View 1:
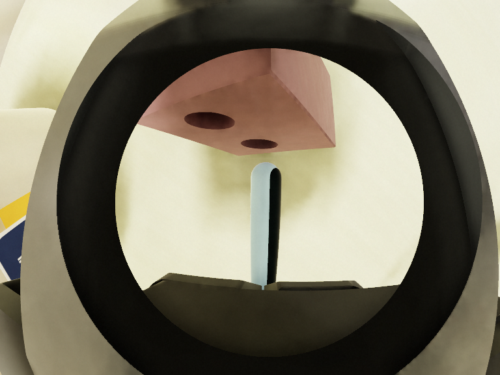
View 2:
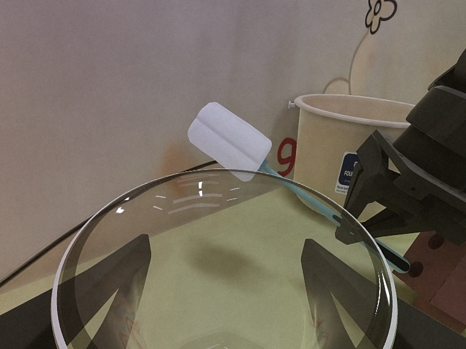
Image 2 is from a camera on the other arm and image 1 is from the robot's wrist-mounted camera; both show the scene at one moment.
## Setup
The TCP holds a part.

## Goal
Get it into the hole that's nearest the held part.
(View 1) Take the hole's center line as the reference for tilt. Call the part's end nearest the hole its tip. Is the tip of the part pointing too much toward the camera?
No

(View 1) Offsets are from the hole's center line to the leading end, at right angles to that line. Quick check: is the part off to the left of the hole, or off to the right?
It's off to the right.

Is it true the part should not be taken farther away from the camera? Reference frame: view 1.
Yes

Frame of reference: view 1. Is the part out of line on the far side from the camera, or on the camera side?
On the far side from the camera, 3.1 mm.
